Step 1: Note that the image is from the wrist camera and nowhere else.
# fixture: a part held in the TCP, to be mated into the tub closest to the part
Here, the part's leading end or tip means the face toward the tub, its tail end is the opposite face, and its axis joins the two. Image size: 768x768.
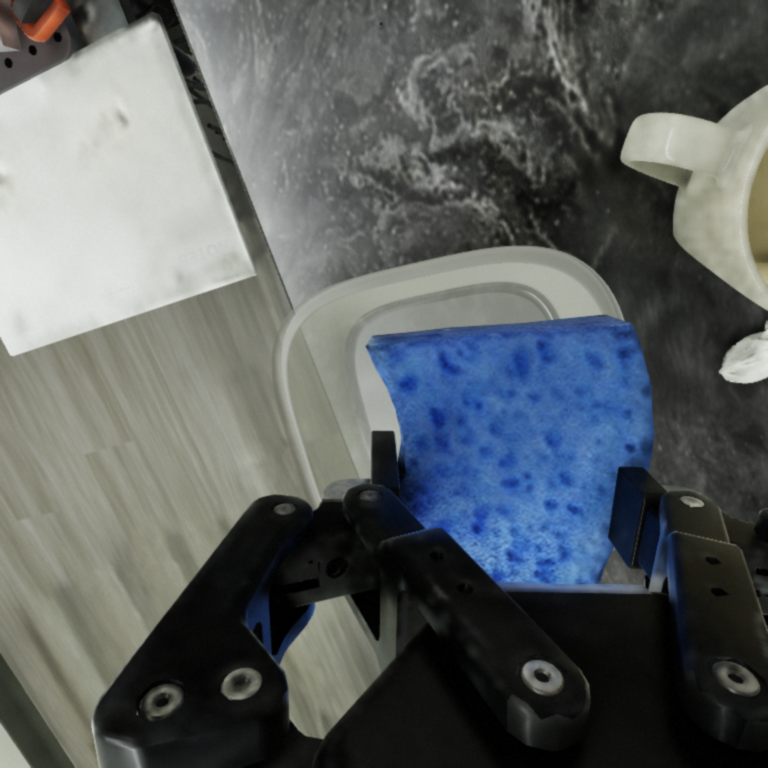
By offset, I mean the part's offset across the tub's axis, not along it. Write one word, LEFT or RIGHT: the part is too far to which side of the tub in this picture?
RIGHT
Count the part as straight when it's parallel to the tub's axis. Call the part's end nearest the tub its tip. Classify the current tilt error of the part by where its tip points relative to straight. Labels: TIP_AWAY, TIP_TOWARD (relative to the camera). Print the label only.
TIP_AWAY
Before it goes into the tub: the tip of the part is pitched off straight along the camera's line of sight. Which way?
Away from the lens
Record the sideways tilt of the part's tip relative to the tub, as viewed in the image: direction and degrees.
Left, 9.8°
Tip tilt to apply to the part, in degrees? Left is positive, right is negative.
-9.8°
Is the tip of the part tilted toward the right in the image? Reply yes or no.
no
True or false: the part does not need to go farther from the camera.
False
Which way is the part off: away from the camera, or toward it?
toward
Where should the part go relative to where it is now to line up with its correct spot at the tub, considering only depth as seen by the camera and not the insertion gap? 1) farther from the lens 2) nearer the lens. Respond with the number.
1
